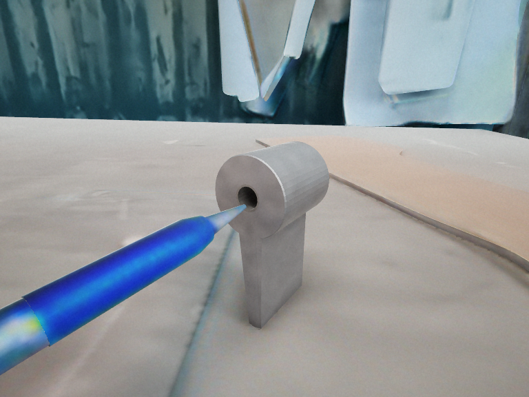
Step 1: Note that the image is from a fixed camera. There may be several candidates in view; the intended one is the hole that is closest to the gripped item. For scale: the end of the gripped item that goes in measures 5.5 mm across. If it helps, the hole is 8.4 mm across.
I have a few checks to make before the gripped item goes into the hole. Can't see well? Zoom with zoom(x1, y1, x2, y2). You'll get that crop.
zoom(180, 140, 290, 250)
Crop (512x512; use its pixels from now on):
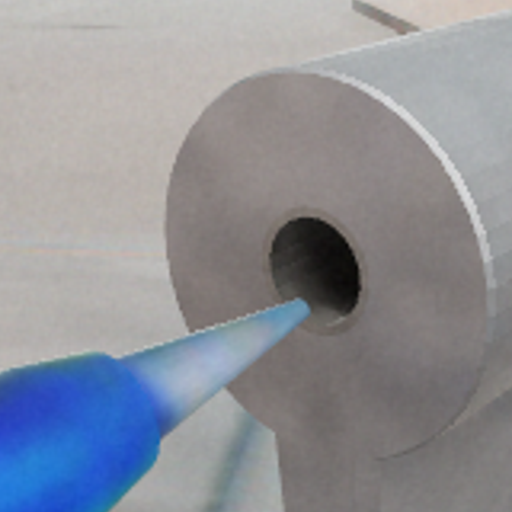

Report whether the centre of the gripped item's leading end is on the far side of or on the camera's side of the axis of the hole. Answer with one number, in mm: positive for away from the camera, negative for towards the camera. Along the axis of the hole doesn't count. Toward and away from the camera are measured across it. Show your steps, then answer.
Leading end at [301, 309], hole at [314, 271]
Gap along the axis ≈ 2.0 mm
Pushed straight in, it lands at [318, 301]
Its miss has a component of 9.0 px away from the camera
Scale that way ≈ 10.02 px/mm
Offset = 9.0 / 10.02 = 0.9 mm
Answer: +0.9

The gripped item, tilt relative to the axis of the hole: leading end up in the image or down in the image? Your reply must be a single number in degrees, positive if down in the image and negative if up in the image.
-3

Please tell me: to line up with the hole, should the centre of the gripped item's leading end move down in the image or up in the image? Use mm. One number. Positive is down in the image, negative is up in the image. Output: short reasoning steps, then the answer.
Leading end at [301, 309], hole at [314, 271]
Gap along the axis ≈ 2.0 mm
Pushed straight in, it lands at [318, 301]
Its miss has a component of 28.1 px down in the image
Scale that way ≈ 13.36 px/mm
Offset = 28.1 / 13.36 = 2.1 mm
Answer: -2.1

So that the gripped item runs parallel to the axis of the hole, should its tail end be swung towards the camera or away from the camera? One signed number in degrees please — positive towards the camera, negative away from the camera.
+7

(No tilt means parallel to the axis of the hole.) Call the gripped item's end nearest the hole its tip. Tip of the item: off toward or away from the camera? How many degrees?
Toward, 7°
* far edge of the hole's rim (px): [276, 289]
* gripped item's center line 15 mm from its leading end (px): [152, 391]
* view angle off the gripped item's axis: 49°
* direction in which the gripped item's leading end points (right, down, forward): [0.62, -0.35, 0.71]
